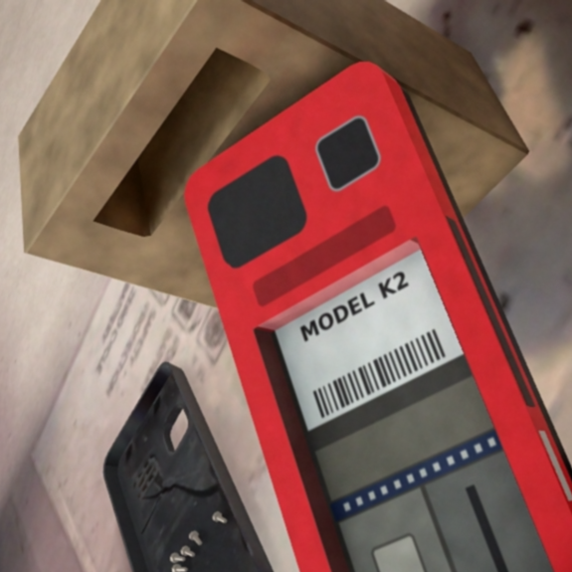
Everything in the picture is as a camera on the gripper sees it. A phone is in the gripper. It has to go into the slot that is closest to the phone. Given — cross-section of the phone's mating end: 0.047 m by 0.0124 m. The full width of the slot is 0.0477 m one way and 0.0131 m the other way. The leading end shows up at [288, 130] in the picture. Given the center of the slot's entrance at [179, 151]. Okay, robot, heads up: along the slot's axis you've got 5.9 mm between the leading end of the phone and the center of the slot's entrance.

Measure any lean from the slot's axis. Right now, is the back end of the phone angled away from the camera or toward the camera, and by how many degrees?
Away from the camera, 18 degrees

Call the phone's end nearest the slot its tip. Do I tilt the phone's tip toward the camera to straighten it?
No.

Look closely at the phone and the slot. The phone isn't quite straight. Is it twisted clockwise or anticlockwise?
clockwise

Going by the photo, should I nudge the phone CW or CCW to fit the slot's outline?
Nudge it 14° CCW.

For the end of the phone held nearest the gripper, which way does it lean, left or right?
right

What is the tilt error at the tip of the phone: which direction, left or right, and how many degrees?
Left, 3°

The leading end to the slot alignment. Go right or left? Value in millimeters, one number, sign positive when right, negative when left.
-22

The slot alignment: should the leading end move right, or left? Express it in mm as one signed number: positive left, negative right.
+22

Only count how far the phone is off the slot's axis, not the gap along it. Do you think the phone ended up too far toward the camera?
Yes

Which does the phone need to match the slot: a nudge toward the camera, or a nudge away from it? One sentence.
It needs a nudge away from the camera.
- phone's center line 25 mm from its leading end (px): [329, 240]
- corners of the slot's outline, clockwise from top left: [216, 47], [273, 75], [148, 239], [92, 221]
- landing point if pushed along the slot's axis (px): [282, 111]
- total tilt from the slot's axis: 18°
